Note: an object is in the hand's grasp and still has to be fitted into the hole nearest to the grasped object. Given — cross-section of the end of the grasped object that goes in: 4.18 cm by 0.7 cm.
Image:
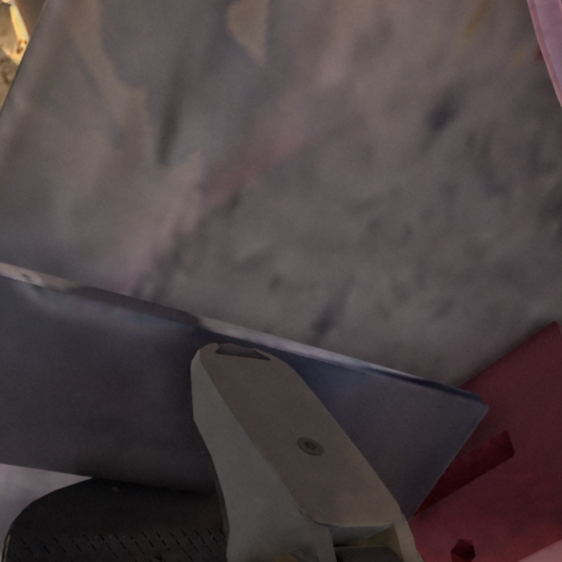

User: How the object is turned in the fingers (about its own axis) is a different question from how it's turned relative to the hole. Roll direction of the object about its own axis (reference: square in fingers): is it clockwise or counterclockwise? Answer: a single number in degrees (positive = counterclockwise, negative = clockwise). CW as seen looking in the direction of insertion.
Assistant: +18
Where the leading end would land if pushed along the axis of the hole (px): [458, 470]

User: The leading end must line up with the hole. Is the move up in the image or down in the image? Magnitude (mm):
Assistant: Down, 3.7 mm

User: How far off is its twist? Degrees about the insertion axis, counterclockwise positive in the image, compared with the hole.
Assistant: +18
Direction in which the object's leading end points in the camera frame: [0.84, 0.27, 0.47]
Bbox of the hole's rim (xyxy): [390, 428, 515, 528]
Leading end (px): [443, 461]
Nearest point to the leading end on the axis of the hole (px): [433, 472]
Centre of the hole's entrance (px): [448, 480]
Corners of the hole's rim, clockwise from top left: [390, 502], [507, 428], [515, 455], [393, 528]

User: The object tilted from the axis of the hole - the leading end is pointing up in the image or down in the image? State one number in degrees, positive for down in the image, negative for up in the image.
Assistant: -13

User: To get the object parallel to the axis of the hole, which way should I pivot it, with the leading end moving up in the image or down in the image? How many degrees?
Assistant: Down, 13°

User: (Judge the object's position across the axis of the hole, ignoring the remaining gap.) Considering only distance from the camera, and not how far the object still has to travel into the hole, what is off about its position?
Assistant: It is too close to the camera

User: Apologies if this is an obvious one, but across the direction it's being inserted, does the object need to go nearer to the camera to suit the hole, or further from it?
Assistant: further
